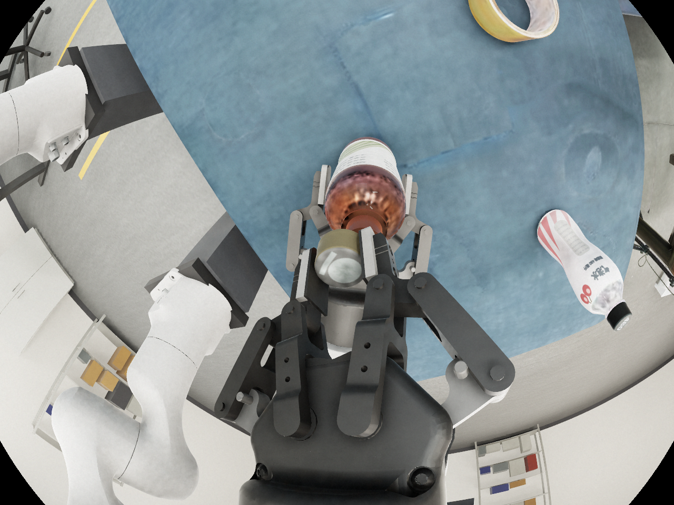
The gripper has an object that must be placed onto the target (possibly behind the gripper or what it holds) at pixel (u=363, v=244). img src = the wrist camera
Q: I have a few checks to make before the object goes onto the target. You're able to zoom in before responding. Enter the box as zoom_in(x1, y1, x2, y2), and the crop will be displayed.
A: zoom_in(290, 180, 420, 310)
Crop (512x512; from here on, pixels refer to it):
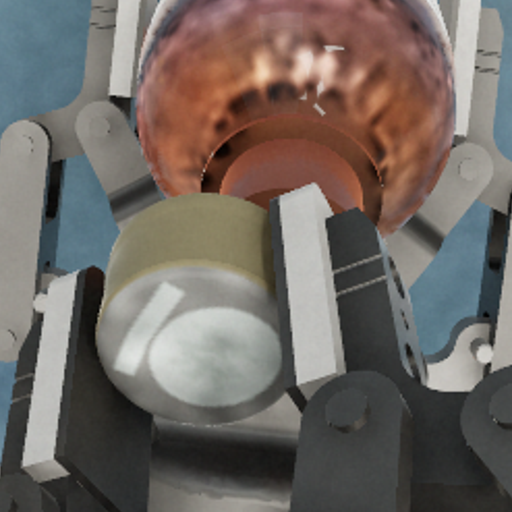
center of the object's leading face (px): (209, 279)
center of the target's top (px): (288, 254)
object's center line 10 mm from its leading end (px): (203, 319)
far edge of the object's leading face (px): (202, 356)
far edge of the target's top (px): (279, 316)
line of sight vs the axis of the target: 34 degrees
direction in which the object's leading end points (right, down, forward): [0.10, -0.58, 0.81]

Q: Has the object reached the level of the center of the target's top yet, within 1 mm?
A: no
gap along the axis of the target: 11.1 mm
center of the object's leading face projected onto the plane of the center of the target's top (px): (215, 238)

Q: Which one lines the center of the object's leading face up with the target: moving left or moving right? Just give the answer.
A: right

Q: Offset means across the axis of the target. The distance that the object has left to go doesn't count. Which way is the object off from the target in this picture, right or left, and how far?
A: Left, 11.9 mm

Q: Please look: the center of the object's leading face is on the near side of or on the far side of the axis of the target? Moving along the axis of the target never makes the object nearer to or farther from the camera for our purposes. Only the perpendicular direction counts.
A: near side

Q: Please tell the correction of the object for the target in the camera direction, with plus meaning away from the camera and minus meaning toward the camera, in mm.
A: +1.4 mm

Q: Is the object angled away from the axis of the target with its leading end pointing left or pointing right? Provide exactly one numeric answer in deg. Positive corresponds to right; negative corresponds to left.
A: -1

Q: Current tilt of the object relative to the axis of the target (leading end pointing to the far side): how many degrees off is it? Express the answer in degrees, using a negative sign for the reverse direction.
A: 0
